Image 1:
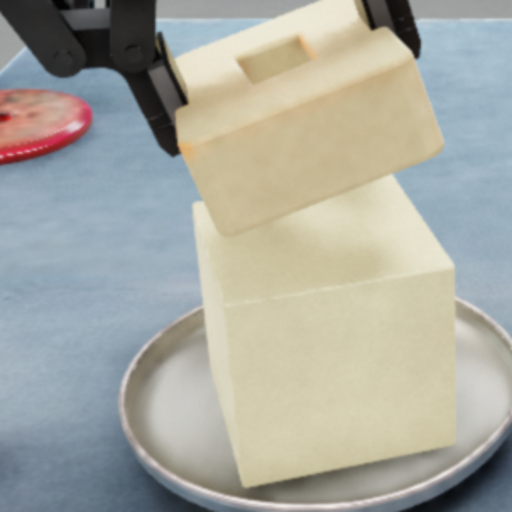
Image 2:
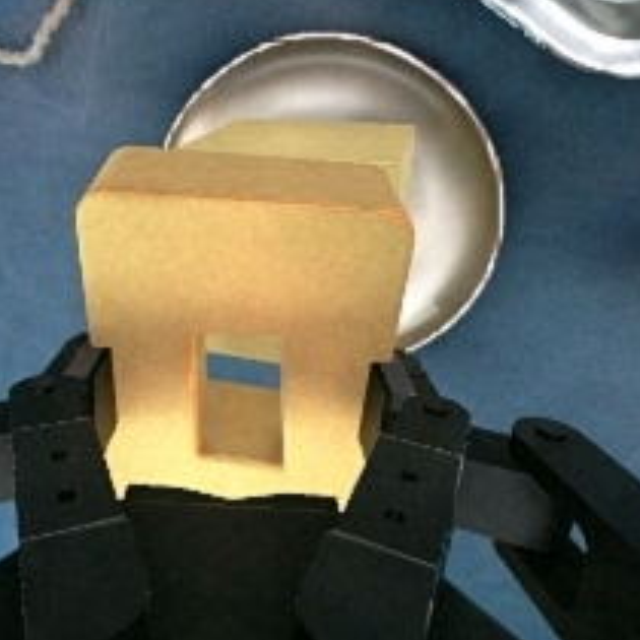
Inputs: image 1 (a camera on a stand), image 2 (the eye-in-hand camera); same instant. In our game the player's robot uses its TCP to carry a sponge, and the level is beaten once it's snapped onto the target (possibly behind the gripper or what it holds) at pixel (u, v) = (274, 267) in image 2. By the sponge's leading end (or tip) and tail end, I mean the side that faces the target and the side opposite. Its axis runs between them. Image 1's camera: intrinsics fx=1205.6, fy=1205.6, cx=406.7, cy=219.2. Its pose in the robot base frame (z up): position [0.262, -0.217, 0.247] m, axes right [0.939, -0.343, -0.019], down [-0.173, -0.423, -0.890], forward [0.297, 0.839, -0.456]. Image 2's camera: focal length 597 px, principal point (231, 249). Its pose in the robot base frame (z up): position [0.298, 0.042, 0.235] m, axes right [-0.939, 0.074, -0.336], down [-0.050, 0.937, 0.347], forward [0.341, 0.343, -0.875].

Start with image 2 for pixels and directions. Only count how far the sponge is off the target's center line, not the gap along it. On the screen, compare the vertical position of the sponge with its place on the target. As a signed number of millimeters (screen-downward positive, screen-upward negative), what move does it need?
-8 mm

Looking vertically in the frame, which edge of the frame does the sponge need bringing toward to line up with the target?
The top edge

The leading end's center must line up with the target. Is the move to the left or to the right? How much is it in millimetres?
Right, 2 mm

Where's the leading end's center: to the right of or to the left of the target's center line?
Left

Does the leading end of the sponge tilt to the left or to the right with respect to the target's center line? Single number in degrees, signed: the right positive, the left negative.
-17

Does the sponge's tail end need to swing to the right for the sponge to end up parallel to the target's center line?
No

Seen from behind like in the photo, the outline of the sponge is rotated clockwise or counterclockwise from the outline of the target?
clockwise

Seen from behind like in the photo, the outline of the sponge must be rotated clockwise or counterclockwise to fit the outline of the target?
counterclockwise

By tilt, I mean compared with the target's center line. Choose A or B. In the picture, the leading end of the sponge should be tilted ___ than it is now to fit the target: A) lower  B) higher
A

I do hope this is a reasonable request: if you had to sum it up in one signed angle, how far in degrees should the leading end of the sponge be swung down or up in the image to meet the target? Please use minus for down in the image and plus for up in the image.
-7°
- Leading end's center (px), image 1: (312, 144)
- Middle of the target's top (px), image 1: (316, 231)
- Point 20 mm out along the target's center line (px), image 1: (312, 174)
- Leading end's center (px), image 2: (241, 328)
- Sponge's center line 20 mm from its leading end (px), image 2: (238, 376)
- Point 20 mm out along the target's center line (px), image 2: (255, 294)
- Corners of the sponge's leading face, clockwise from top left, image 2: (107, 143), (393, 156), (341, 467), (130, 454)
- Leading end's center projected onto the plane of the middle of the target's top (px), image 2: (268, 289)
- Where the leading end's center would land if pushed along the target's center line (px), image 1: (317, 220)
